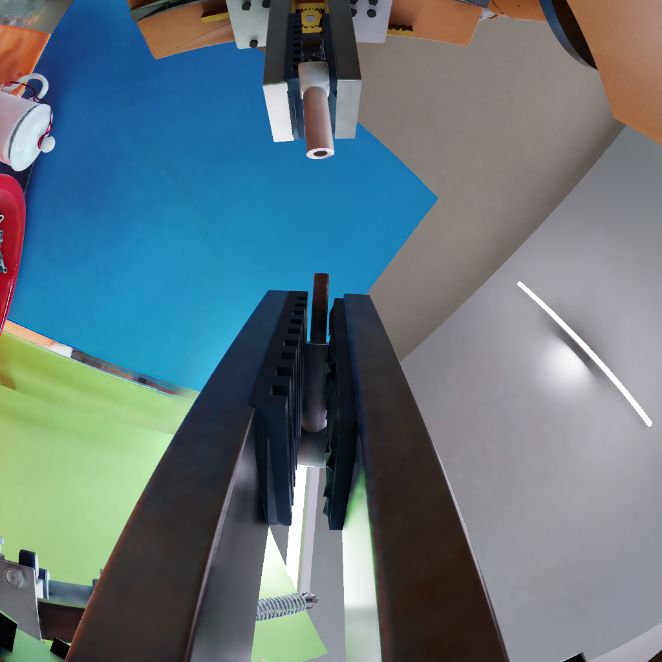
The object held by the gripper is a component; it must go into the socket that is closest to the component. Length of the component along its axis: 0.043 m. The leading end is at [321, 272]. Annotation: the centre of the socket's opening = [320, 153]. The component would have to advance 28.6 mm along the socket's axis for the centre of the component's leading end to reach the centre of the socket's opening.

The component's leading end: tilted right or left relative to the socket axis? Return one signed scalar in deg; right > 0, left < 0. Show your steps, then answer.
Leading end at [321, 272]
30 mm back along its center line: [314, 411]
If it were straight, that would be at [328, 411]
The difference has a component of 13.8 px left
At about 4.57 px/mm, that's 13.8 / 4.57 = 3.0 mm
Its back end leans asin(3.0 / 30) = 6° that way, so its leading end points right
Answer: 6
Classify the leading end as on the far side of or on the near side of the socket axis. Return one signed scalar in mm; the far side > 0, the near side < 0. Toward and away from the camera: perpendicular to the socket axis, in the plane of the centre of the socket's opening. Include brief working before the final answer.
Leading end at [321, 272], socket at [320, 153]
Gap along the axis ≈ 28.6 mm
Pushed straight in, it lands at [316, 149]
Its miss has a component of 4.1 px to the near side
Scale that way ≈ 1.91 px/mm
Offset = 4.1 / 1.91 = 2.1 mm
Answer: -2.1
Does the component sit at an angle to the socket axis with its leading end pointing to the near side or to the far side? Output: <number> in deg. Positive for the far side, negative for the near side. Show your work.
If it were straight, the component would be seen about 84° from end-on
It's seen about 84° from end-on
Its back end leans 84 - 84 = 0°
Answer: 0
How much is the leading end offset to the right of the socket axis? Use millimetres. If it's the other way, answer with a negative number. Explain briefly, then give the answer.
Leading end at [321, 272], socket at [320, 153]
Gap along the axis ≈ 28.6 mm
Pushed straight in, it lands at [316, 149]
Its miss has a component of 3.6 px left
Scale that way ≈ 4.41 px/mm
Offset = 3.6 / 4.41 = 0.8 mm
Answer: -0.8
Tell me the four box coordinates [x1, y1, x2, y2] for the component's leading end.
[314, 271, 329, 273]
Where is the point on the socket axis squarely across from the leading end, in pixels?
[325, 273]
